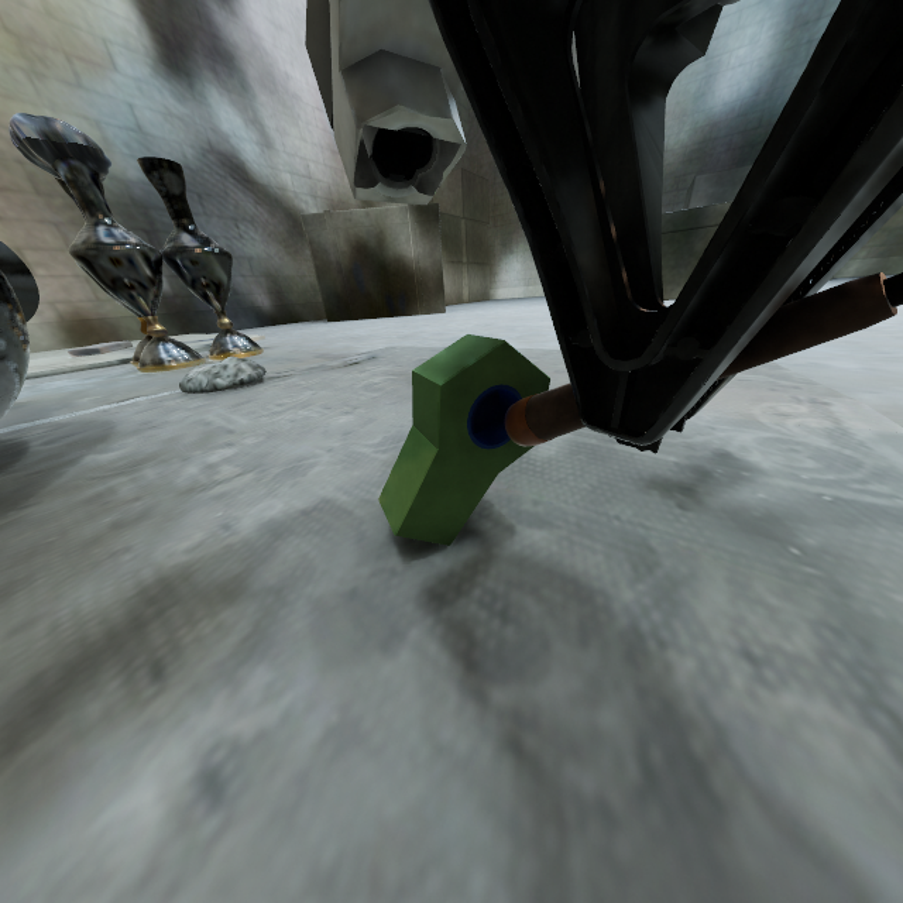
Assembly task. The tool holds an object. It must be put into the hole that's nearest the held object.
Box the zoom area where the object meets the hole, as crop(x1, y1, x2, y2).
crop(440, 330, 610, 500)
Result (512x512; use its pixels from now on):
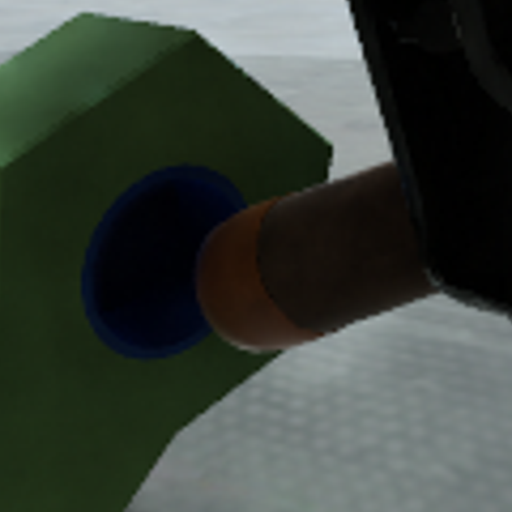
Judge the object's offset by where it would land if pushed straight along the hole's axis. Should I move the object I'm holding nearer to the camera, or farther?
I should move it nearer.
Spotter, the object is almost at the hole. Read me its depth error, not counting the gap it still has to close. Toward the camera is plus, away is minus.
-2.3 mm
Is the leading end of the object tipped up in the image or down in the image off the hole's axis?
Down
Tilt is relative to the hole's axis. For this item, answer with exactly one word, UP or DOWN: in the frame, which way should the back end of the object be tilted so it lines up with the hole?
DOWN
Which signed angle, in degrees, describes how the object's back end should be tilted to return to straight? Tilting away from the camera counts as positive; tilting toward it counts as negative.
+15°
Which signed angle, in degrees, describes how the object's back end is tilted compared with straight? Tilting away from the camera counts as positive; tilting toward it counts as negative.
-15°
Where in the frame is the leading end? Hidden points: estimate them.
[238, 289]
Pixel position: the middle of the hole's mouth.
[170, 266]
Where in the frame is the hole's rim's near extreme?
[105, 232]
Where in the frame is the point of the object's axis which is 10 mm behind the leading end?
[310, 263]
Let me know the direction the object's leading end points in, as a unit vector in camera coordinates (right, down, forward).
[-0.42, 0.15, 0.89]
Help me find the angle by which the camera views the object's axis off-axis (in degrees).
40
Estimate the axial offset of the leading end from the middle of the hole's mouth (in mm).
7.9
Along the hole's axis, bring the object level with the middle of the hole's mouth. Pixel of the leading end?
[191, 264]
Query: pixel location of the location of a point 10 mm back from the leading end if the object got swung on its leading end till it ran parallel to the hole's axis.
[309, 326]
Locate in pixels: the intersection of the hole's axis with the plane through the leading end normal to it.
[216, 291]
